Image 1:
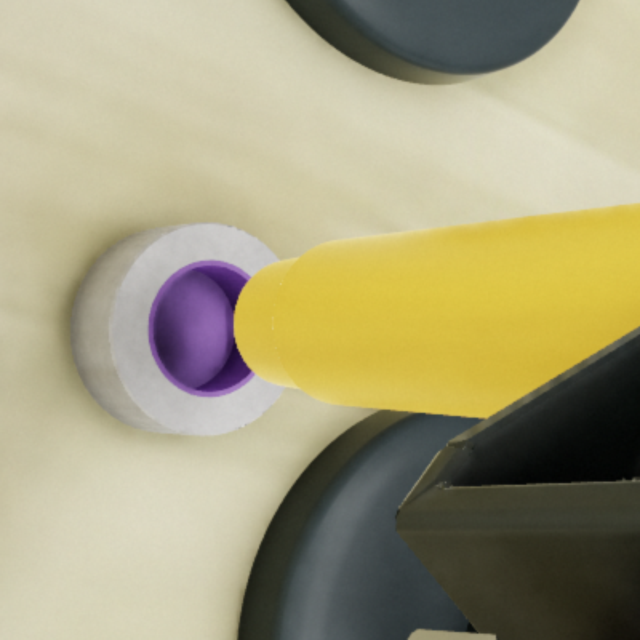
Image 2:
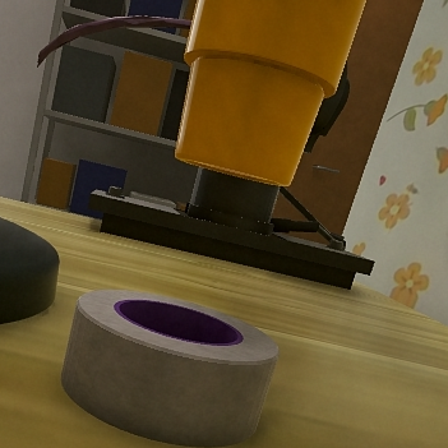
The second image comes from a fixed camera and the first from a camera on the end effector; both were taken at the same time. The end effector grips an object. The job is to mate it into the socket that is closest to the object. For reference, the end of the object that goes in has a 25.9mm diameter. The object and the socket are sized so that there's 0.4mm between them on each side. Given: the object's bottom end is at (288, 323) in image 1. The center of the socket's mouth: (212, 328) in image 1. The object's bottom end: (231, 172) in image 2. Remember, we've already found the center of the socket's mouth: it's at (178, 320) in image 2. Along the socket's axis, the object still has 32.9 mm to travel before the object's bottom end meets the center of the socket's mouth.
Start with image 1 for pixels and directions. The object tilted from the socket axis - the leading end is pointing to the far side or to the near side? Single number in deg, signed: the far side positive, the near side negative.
1
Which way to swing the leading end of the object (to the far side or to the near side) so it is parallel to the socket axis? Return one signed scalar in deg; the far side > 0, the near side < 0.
-1
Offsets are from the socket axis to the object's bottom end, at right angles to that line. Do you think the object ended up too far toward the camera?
Yes
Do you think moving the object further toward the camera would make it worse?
Yes
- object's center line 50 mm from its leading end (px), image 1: (451, 320)
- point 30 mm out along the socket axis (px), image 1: (292, 326)
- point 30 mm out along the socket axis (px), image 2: (214, 183)
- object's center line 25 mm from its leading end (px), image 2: (267, 44)
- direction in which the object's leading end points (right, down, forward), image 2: [-0.24, 0.94, 0.22]
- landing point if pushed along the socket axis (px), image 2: (190, 323)
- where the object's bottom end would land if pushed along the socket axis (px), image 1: (200, 325)
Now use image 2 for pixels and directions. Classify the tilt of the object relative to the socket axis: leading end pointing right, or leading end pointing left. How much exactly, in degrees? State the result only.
left, 1°
